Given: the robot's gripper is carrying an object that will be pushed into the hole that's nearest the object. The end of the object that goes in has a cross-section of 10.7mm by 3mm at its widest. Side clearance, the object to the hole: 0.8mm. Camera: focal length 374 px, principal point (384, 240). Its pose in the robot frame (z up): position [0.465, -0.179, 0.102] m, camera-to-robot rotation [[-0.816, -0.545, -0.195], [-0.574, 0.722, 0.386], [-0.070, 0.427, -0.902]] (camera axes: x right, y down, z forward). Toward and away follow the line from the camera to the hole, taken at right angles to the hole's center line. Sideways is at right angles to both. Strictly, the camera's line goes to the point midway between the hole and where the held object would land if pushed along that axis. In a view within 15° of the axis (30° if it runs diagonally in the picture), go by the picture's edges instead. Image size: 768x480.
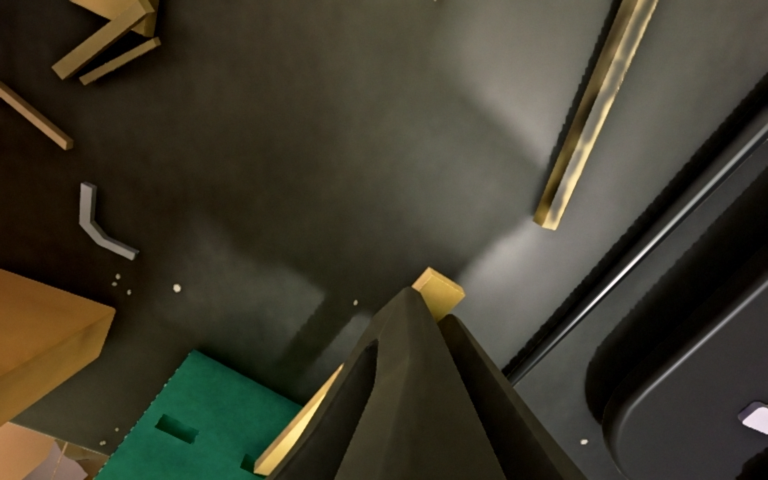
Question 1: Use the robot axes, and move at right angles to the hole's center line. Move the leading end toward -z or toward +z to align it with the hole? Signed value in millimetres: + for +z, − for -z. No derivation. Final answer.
-1.0
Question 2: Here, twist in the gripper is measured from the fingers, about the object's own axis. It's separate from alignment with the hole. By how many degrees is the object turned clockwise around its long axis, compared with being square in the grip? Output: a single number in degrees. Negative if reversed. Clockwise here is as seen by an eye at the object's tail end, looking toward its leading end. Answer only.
-12.6
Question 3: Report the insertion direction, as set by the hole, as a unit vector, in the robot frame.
[0.00, 1.00, 0.00]
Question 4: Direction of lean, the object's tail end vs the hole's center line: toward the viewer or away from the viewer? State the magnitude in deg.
1.3° away
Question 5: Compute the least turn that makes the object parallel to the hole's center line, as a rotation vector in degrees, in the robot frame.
[-1, 0, 1]
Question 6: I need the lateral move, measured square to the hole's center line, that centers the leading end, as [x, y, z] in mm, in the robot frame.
[2.5, 0.0, -1.0]
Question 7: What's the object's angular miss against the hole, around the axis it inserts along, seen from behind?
14.5 degrees counterclockwise
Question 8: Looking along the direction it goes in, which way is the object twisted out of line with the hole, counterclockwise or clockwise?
It's twisted 14.5° counterclockwise out of line.
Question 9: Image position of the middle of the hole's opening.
(259, 468)
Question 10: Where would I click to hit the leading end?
(269, 471)
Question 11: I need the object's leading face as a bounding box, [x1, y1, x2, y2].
[252, 463, 284, 479]
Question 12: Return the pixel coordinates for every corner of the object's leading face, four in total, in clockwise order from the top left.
(254, 463), (284, 469), (284, 479), (252, 473)
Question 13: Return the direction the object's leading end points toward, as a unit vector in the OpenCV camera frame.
[-0.59, 0.72, 0.37]
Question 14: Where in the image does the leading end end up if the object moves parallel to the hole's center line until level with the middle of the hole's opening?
(265, 475)
